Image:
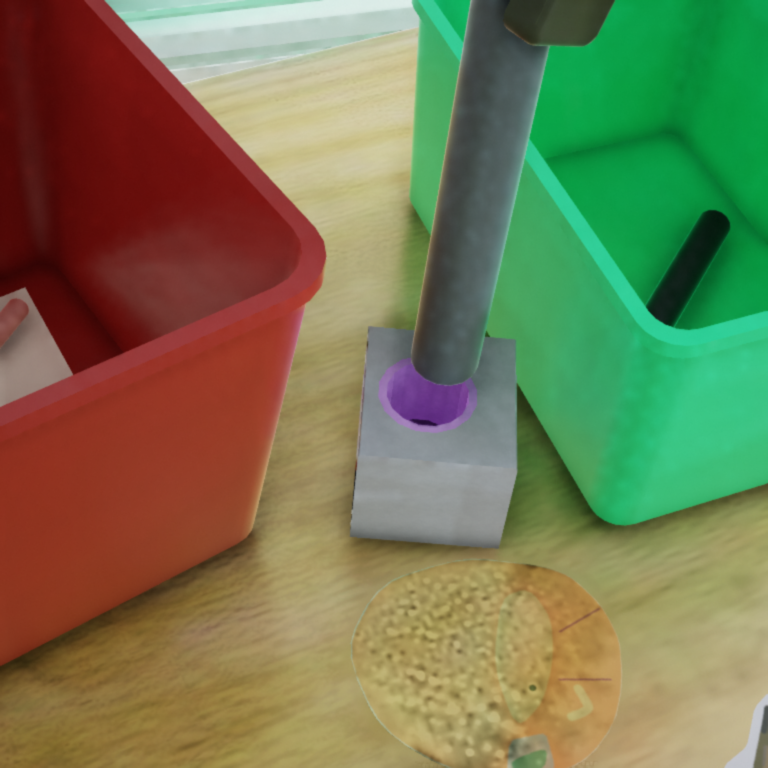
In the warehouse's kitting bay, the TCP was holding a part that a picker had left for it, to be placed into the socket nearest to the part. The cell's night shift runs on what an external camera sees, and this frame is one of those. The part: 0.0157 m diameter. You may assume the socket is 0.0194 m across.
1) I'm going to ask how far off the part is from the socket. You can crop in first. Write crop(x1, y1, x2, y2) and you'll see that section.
crop(260, 140, 610, 490)
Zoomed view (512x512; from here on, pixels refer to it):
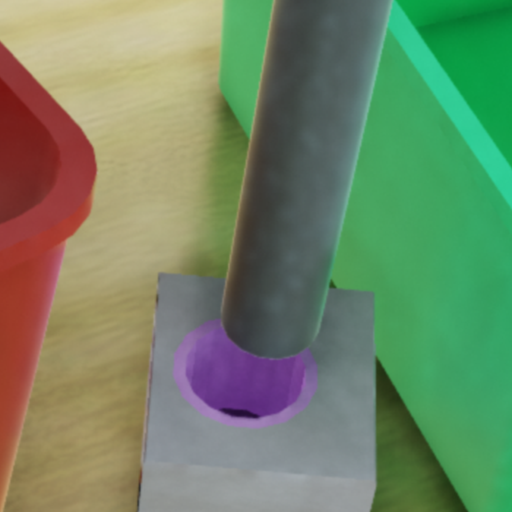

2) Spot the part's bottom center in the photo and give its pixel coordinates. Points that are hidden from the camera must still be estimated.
(268, 326)

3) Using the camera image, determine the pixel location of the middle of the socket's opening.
(245, 370)

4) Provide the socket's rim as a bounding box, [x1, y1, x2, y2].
[185, 324, 305, 418]

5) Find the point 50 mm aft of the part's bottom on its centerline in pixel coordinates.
(314, 94)

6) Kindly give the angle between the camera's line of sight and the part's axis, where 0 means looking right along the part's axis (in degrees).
42°

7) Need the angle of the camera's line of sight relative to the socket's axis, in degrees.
40°

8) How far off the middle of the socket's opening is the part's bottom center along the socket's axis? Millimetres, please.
8.2 mm

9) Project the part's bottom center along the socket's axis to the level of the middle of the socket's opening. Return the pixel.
(263, 359)

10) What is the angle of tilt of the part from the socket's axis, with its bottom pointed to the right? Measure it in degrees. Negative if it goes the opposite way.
-1

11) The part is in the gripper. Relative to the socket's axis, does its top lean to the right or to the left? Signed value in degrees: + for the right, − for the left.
1

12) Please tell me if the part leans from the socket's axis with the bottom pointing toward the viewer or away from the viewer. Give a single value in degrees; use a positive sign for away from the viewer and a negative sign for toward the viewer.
-1

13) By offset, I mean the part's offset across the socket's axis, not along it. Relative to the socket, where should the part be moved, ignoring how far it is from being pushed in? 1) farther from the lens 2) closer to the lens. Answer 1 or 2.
2

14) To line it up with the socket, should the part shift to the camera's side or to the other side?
the camera's side

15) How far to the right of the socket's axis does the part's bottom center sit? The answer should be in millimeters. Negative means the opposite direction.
2.5

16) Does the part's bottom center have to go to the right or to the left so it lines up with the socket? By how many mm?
Left, 2.5 mm
